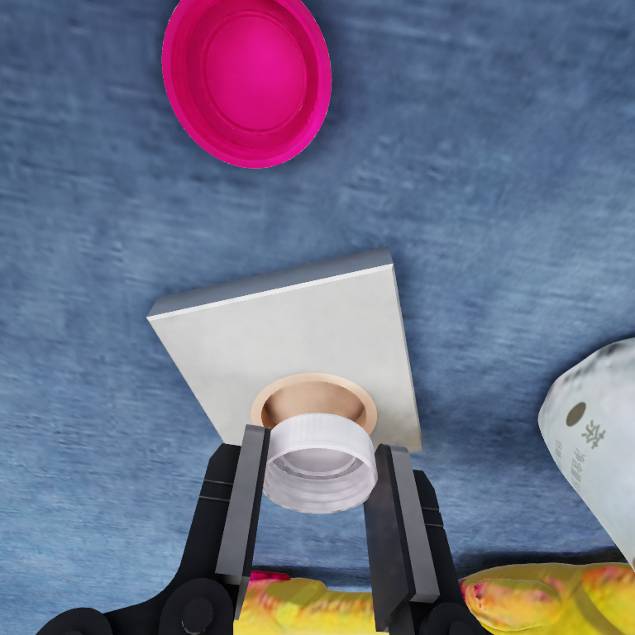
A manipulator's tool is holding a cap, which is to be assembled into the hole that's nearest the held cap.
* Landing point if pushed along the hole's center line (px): (318, 400)
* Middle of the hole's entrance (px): (313, 418)

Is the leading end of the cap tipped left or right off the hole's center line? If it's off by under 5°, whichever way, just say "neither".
neither
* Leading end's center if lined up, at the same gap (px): (312, 465)
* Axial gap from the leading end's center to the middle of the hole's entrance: 18 mm
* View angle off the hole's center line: 50.0°

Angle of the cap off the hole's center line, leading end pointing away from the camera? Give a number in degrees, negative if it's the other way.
-0.2
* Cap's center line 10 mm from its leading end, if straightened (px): (318, 478)

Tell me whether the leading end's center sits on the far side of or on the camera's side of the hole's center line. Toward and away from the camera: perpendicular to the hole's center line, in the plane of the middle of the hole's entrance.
Camera's side

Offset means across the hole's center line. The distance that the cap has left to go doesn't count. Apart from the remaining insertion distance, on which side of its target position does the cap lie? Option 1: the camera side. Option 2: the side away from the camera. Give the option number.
1
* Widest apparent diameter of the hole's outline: 105 px
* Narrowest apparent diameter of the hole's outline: 70 px
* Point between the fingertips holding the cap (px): (319, 474)
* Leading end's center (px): (318, 447)
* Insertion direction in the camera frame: [0.01, -0.58, 0.81]
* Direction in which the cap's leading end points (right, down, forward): [0.01, -0.59, 0.81]
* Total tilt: 0.3°
